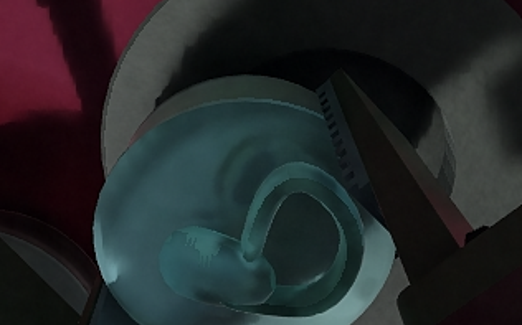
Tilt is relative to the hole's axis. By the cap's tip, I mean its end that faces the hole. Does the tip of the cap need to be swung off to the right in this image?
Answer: Yes.

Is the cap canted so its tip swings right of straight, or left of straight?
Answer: Left

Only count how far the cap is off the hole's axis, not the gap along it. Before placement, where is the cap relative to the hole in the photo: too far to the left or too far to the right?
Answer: It's too far to the left.

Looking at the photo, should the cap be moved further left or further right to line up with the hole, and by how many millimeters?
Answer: Further right, 19.4 mm

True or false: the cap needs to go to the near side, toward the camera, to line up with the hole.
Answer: True

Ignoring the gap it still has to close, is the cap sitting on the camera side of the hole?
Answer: No

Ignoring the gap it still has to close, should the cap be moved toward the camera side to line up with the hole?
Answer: Yes
